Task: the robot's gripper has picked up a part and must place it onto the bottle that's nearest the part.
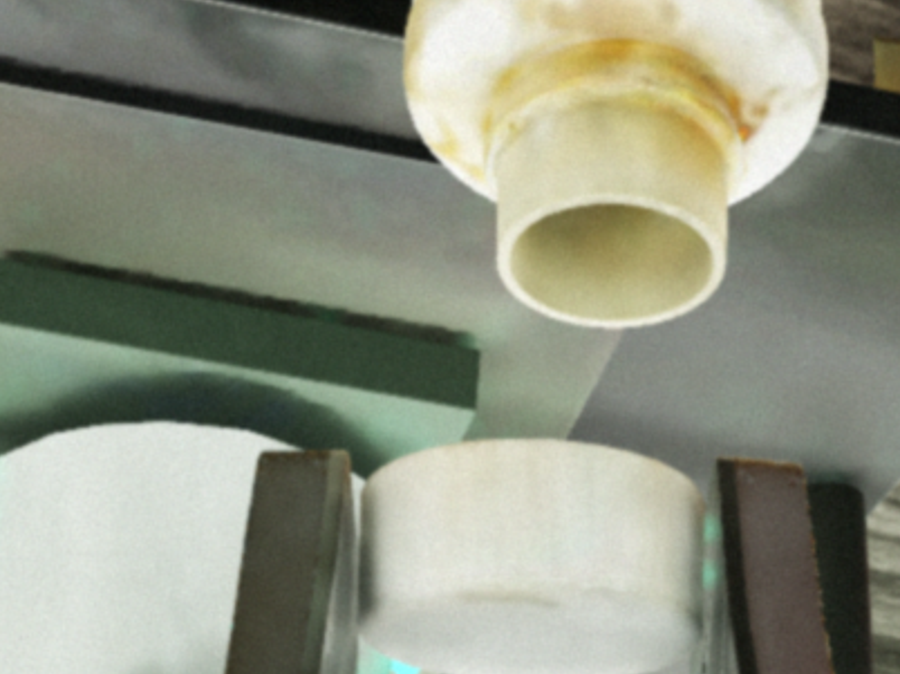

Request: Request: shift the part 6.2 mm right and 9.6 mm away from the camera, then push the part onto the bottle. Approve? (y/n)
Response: No. Tilt the part's tail end 8° toward the camera, pivoting on its leading end. Then make that move, and guide it straight on.

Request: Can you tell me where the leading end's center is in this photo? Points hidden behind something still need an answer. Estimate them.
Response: (532, 500)

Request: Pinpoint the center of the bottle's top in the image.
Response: (611, 266)

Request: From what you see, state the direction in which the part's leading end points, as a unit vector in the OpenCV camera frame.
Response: [0.02, -0.88, 0.47]

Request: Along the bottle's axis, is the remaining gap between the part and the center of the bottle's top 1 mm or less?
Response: No

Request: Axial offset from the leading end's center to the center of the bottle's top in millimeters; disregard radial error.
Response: 29.5 mm

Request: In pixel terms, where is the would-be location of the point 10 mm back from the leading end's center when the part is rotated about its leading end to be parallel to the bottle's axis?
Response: (528, 618)

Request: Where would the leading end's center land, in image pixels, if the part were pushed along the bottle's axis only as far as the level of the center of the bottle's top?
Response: (544, 202)
